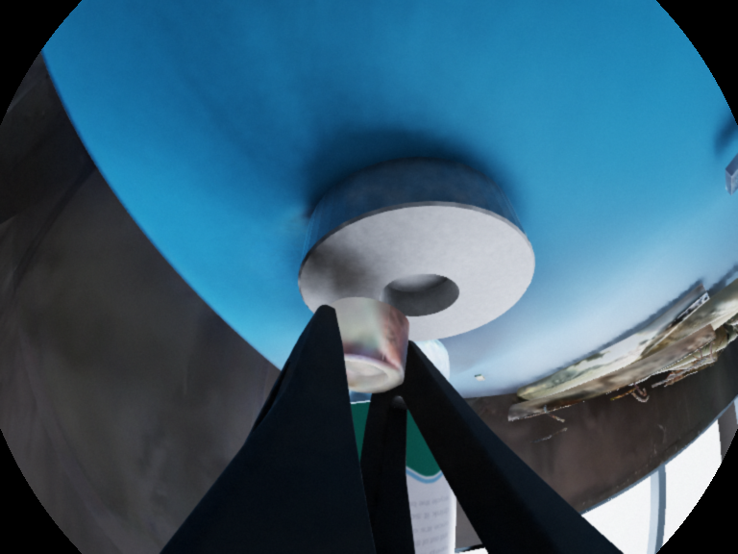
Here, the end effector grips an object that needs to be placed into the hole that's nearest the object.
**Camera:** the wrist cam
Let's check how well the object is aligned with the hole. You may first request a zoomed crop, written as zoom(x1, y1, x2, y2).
zoom(180, 200, 450, 470)
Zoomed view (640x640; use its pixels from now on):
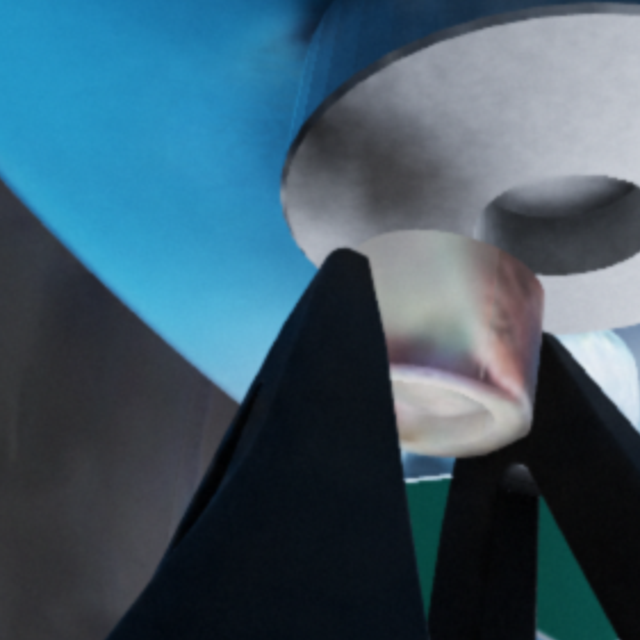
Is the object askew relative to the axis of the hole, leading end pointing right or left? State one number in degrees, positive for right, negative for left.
8
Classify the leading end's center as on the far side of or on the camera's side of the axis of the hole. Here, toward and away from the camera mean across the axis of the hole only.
Camera's side
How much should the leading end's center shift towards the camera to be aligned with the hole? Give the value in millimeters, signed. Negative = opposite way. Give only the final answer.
-2.5
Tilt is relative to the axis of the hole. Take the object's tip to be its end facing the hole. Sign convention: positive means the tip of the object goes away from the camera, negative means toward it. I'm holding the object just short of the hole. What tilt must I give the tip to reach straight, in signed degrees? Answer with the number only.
-6
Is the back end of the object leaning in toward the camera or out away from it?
toward
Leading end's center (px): (444, 290)
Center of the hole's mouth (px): (567, 231)
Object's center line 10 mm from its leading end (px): (428, 373)
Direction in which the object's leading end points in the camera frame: [0.16, -0.75, 0.65]
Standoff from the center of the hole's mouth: 8.3 mm
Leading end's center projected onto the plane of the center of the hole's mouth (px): (445, 225)
